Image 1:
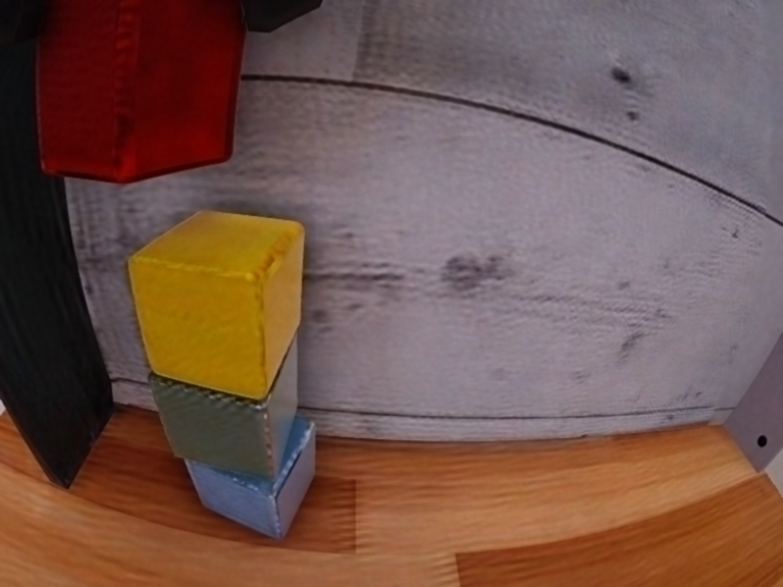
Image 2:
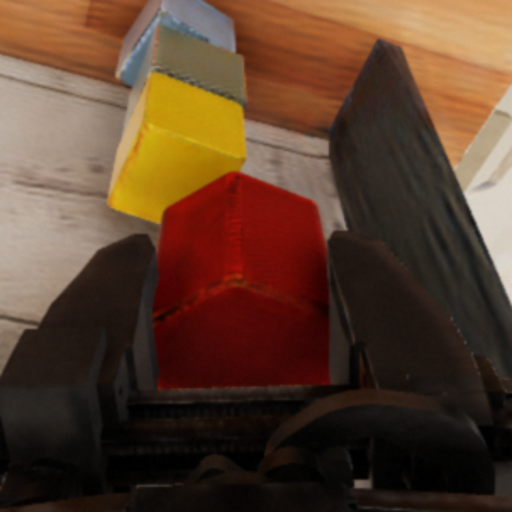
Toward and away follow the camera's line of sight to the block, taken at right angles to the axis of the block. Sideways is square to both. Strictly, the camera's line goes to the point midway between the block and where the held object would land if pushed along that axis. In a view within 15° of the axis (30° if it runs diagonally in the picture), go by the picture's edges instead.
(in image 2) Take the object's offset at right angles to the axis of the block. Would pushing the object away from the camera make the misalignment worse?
Yes
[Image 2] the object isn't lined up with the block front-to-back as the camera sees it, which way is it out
back, away from the camera
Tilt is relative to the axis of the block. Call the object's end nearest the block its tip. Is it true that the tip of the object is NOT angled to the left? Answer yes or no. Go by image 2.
yes
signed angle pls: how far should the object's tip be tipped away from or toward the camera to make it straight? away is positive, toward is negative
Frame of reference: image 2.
-6°
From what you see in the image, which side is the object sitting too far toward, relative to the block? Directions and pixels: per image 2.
The right
